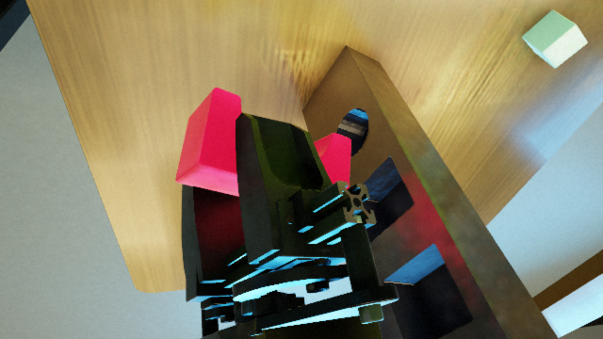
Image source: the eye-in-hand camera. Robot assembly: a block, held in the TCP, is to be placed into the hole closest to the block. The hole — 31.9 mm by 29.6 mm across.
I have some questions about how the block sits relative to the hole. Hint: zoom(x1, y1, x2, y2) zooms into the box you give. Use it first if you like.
zoom(90, 0, 420, 330)
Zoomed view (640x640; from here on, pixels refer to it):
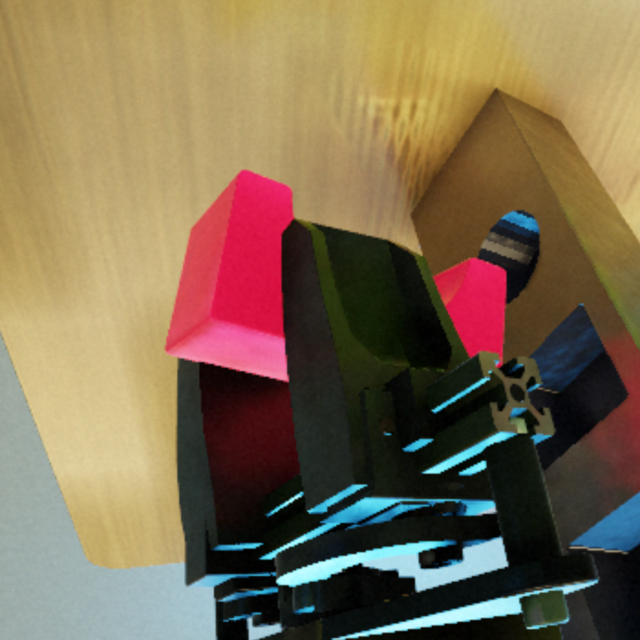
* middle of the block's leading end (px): (461, 344)
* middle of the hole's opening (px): (560, 387)
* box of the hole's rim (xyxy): [506, 301, 629, 474]
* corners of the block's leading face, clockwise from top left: (428, 303), (508, 268), (502, 395), (418, 413)
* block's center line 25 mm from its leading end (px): (363, 315)
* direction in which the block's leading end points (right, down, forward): [0.83, 0.25, 0.50]
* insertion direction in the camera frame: [0.84, 0.23, 0.48]
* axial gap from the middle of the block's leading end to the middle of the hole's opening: 32 mm
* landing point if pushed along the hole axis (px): (568, 373)
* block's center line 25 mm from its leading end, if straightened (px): (361, 317)
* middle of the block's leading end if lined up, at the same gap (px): (453, 359)
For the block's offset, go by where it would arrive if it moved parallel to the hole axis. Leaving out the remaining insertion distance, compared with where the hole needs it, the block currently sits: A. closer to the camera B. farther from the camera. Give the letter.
A
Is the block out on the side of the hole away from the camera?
No
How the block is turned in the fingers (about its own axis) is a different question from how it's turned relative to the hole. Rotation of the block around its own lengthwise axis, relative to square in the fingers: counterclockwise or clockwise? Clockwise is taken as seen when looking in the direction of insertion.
clockwise
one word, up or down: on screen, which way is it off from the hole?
up
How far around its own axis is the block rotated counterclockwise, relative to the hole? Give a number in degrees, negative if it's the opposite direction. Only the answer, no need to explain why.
-29
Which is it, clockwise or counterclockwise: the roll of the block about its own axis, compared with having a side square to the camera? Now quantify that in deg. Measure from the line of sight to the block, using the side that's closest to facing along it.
21° counterclockwise
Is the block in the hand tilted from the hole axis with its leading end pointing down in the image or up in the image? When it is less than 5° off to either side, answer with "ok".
ok
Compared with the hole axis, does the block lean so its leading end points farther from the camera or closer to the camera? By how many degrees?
1° farther
